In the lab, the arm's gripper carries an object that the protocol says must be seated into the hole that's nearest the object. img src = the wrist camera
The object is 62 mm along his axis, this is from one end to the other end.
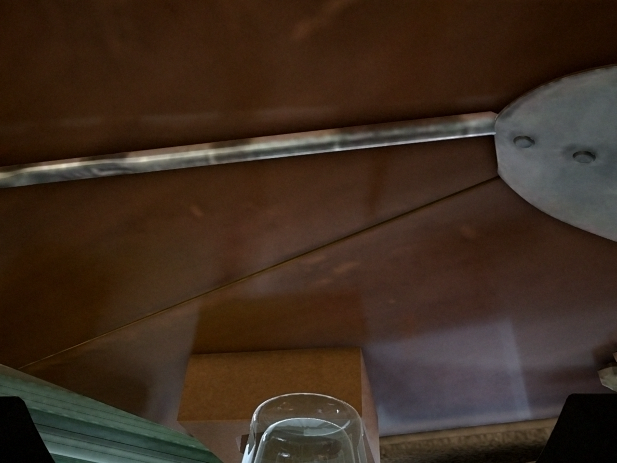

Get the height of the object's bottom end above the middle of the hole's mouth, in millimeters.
2.8 mm
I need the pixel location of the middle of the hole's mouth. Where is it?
[288, 447]
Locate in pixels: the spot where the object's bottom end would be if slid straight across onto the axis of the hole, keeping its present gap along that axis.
[288, 454]
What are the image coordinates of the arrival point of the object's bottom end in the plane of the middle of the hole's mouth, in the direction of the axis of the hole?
[307, 408]
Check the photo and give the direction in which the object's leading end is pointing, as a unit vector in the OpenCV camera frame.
[0.04, -0.70, 0.71]
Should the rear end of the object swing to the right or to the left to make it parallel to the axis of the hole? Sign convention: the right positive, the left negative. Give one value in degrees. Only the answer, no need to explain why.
0
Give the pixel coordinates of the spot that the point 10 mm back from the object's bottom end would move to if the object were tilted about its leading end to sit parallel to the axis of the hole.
[305, 448]
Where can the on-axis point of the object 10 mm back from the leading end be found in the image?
[305, 446]
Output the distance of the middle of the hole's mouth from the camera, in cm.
22.6 cm
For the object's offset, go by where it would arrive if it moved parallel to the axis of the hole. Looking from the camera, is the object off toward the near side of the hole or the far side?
Near side
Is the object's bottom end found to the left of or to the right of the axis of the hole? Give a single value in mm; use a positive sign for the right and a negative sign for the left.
6.1
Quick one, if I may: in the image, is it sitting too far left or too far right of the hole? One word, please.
right
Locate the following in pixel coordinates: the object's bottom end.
[307, 416]
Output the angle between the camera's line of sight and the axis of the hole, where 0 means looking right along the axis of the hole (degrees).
74°
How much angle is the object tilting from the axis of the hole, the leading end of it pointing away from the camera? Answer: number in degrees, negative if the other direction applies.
6
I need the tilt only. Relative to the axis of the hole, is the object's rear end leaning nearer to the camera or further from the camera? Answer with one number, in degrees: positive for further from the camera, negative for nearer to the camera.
-6
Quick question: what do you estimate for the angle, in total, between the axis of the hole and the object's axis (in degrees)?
6°
